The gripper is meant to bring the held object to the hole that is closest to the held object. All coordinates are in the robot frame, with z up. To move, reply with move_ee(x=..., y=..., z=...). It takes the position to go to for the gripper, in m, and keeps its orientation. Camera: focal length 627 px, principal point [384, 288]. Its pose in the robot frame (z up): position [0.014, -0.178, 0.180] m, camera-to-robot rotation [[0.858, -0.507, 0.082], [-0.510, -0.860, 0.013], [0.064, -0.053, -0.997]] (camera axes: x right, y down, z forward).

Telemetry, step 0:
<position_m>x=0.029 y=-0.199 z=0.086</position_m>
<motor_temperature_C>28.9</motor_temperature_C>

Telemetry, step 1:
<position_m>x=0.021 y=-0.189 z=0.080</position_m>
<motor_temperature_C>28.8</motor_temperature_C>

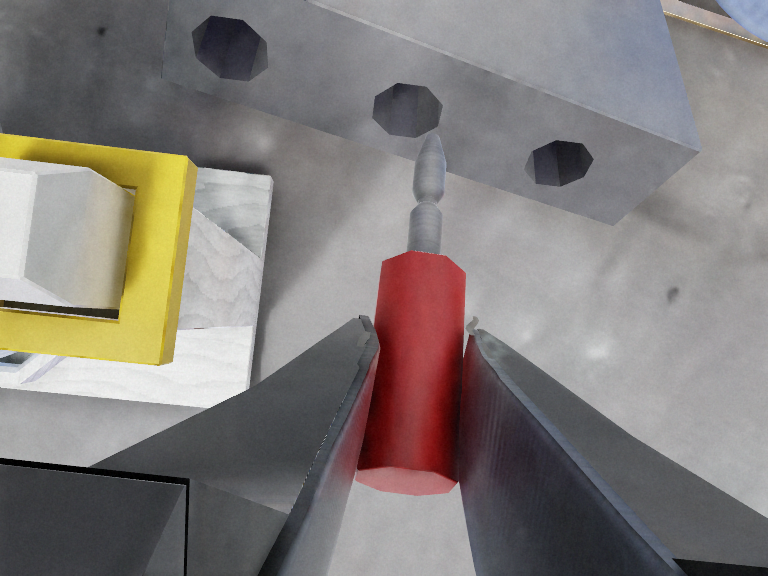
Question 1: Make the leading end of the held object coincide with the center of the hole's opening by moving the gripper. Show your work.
Now at x=0.021 y=-0.189 z=0.080
Move by x=0.003 y=0.011 z=-0.018
x: 0.021 + 0.003 = 0.024
y: -0.189 + 0.011 = -0.178
z: 0.080 - 0.018 = 0.062
So: move_ee(x=0.024, y=-0.178, z=0.062)
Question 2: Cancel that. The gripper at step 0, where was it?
x=0.029 y=-0.199 z=0.086
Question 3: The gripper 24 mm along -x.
move_ee(x=-0.003, y=-0.189, z=0.080)
